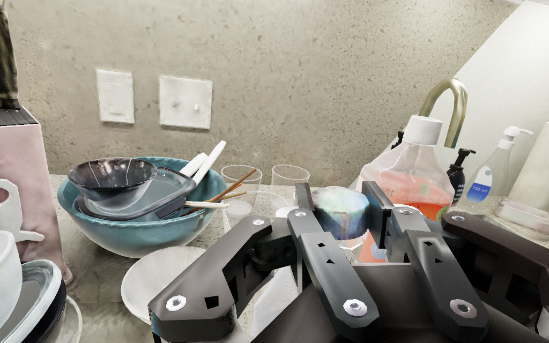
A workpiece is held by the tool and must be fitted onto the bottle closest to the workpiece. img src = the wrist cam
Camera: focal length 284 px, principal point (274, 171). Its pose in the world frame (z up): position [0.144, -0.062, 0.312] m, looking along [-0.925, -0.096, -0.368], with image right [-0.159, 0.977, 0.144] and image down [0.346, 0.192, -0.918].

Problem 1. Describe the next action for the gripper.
Tilt the workpiece's tail end 10 degrees right, pivoting on its lower end. Shift the workpiece 0.23 cm right and 0.14 cm to the near side. Then slide it straight on.
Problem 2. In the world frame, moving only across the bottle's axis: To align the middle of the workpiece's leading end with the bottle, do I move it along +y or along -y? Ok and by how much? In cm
+y, 0.21 cm
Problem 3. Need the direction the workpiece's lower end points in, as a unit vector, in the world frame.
[0.00, 0.17, -0.99]
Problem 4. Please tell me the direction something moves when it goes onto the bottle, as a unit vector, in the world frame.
[0.00, 0.00, -1.00]
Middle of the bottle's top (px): (338, 233)
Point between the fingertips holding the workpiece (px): (334, 197)
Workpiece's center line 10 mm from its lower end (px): (337, 208)
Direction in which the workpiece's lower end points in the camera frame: [0.02, 0.94, 0.35]
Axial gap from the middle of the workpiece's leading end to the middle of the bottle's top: 0.53 cm
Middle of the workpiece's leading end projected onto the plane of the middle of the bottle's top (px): (334, 231)
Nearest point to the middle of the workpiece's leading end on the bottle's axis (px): (340, 226)
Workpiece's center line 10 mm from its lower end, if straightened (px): (340, 208)
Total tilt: 10 degrees
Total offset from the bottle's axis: 0.27 cm
